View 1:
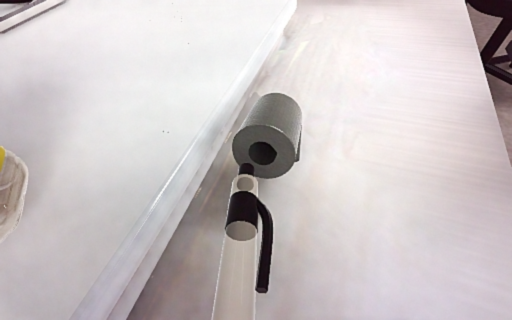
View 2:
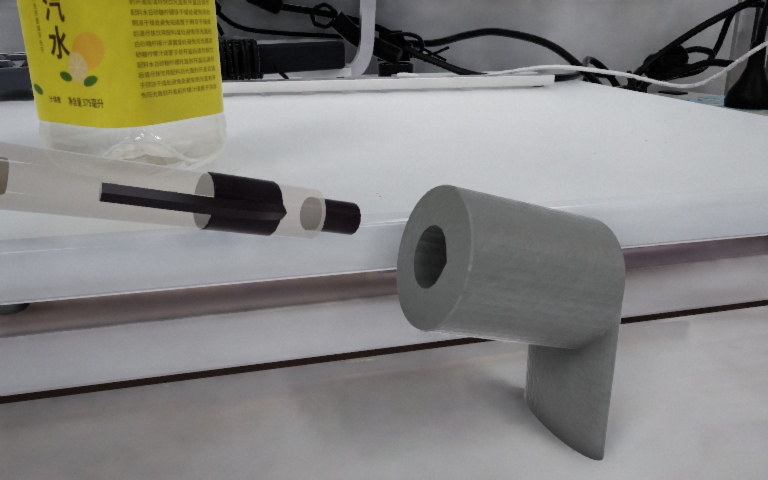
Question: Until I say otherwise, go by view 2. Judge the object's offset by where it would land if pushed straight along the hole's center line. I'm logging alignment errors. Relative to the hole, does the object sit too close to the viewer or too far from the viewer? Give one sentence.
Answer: It sits too far from the viewer.

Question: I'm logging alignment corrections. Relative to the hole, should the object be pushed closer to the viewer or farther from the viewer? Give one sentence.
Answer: It should be pushed closer to the viewer.

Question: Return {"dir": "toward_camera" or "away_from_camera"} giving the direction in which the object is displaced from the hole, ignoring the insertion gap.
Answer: {"dir": "away_from_camera"}

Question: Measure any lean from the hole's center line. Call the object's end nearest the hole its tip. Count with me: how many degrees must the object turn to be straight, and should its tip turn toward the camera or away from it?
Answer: 11 degrees, toward the camera.

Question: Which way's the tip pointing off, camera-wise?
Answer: Away from the camera.

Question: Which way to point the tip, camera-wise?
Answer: Toward the camera.

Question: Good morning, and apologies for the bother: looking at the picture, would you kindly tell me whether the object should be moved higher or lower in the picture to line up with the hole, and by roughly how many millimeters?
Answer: Lower, by 5.3 mm

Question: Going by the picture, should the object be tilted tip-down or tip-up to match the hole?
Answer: tip-down
